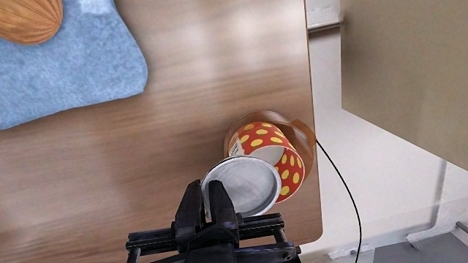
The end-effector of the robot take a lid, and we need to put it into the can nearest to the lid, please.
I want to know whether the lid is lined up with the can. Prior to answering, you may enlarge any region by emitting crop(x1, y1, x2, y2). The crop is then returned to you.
crop(110, 33, 340, 263)
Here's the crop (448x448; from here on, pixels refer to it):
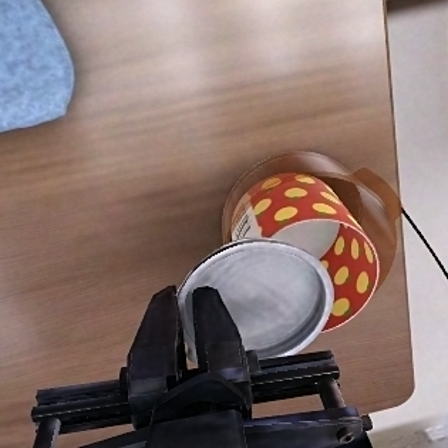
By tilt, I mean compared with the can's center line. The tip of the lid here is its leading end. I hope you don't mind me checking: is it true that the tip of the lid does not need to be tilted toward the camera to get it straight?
Yes
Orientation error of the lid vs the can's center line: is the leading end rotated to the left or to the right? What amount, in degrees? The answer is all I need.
left, 0.1°
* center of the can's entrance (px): (312, 280)
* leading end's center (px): (252, 294)
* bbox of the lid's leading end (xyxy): [183, 236, 319, 345]
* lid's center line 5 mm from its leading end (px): (254, 302)
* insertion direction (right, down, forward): [-0.12, -0.39, 0.91]
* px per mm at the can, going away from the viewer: 1.8
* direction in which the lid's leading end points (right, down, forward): [-0.15, -0.46, 0.87]
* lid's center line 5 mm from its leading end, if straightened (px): (254, 301)
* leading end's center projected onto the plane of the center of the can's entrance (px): (250, 287)
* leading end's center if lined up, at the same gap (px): (315, 287)
